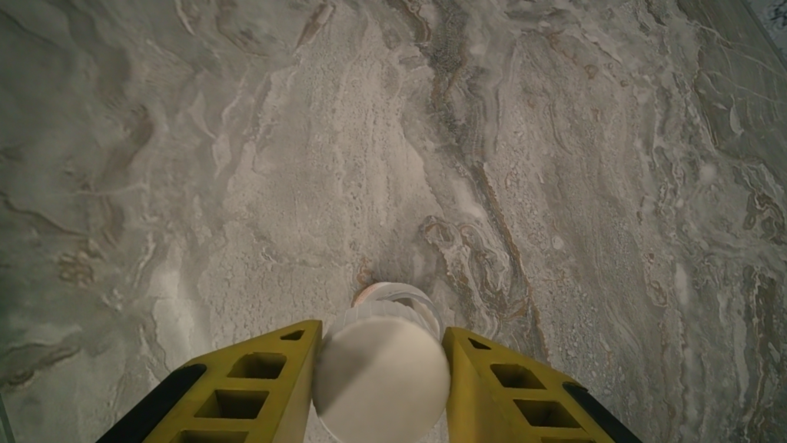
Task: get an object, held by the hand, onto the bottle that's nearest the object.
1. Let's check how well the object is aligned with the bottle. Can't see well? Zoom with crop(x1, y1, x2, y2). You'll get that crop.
crop(240, 203, 480, 443)
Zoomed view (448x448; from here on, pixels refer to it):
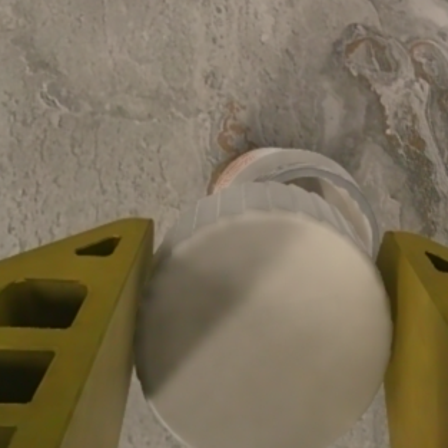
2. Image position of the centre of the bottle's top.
[308, 244]
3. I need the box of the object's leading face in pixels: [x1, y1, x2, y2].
[145, 180, 372, 408]
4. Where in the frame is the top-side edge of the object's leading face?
[263, 180]
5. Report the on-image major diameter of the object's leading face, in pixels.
232 px
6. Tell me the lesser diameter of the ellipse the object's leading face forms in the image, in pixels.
222 px
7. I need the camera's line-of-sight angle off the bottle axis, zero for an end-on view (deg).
14°
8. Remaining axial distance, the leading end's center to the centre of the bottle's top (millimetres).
Can't tell exactly from nearly end-on: about 26 to 41 mm. A side view would help.
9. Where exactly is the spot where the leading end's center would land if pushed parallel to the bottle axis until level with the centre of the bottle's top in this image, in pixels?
[247, 261]
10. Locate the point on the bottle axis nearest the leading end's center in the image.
[338, 272]
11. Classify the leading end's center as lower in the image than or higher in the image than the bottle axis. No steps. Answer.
lower
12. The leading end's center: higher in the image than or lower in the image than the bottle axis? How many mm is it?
lower, 3 mm
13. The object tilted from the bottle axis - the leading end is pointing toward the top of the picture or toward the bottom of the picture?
up
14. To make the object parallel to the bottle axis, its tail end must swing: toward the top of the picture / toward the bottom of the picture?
up
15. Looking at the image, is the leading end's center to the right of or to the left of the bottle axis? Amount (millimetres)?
left, 15 mm
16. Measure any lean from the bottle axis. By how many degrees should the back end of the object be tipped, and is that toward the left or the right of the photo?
3°, toward the right.
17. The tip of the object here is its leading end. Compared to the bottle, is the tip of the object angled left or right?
Right.
